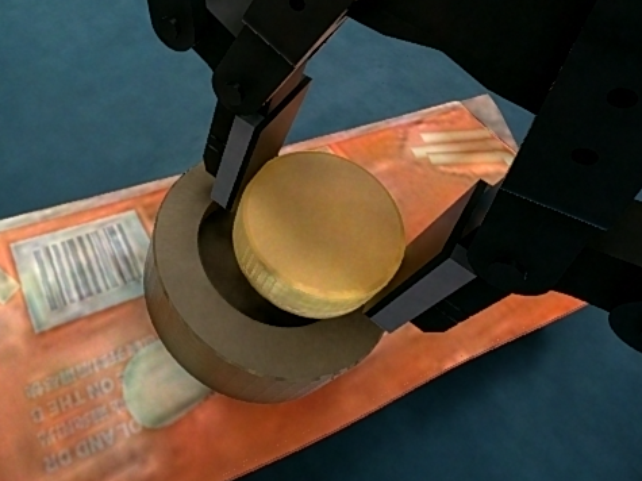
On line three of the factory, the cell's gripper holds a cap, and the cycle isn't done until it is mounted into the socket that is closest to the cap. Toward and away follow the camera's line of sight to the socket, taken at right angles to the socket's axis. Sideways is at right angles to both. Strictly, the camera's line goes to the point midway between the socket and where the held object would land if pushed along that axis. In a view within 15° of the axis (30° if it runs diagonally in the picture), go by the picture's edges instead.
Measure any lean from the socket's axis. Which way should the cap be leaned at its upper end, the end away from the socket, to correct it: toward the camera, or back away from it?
Back away from it

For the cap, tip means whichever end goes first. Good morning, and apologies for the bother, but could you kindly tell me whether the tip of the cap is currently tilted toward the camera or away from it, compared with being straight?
Away

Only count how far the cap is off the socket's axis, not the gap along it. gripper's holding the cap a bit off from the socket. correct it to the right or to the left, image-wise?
to the left

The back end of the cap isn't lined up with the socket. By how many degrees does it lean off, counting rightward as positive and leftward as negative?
-2°

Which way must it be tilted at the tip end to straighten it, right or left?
left

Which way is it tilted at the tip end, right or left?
right

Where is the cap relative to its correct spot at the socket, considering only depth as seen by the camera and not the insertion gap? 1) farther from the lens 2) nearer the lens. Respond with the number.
1
